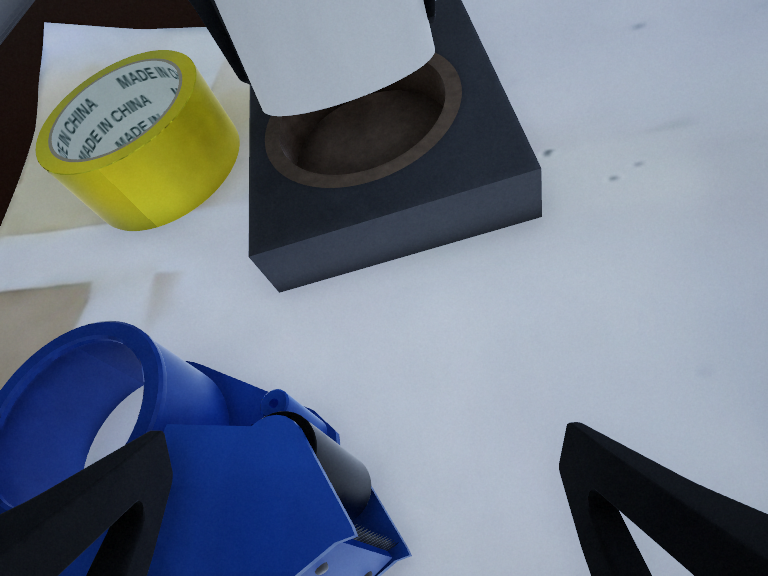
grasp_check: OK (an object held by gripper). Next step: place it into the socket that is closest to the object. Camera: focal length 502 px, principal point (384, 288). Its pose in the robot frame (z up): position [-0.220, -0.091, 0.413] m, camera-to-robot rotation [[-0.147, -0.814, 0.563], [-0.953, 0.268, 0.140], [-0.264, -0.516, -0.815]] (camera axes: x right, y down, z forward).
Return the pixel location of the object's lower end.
(347, 78)
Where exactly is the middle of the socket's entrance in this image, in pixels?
(359, 109)
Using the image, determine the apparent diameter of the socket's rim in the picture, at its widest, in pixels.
175
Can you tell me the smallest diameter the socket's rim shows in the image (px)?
107
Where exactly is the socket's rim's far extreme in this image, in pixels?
(341, 64)
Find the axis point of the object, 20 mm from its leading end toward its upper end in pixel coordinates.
(331, 30)
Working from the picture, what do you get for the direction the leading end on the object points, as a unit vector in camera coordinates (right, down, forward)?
[0.29, 0.78, 0.56]
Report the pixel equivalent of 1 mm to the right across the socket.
2.1
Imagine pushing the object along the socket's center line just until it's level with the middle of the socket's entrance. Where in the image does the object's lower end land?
(358, 109)
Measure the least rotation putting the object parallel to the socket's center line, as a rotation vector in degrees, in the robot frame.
[0, -21, 0]
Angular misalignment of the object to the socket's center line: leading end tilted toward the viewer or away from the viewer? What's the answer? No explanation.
toward
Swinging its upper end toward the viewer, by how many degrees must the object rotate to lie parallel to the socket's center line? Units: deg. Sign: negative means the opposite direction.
21
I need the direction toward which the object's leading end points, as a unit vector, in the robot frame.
[-0.36, 0.01, -0.93]
